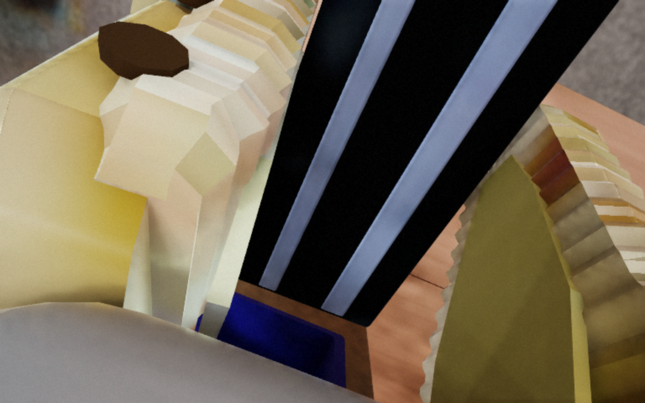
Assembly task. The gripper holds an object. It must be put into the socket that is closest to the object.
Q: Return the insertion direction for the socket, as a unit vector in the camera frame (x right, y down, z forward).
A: [-0.41, 0.86, 0.31]

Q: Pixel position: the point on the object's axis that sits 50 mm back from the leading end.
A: (359, 173)

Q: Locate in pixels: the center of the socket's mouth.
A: (274, 336)

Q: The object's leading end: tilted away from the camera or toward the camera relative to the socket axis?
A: Away

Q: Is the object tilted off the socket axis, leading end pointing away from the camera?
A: Yes

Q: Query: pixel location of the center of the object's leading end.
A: (305, 274)

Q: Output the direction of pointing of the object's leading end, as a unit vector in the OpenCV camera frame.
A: [-0.36, 0.75, 0.56]

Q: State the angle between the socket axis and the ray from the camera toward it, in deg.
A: 52°

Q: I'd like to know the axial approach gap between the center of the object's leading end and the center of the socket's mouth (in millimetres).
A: 33.4 mm

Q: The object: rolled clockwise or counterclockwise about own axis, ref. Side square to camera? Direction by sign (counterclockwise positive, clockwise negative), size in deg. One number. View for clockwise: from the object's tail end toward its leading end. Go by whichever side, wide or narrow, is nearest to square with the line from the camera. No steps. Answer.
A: 10
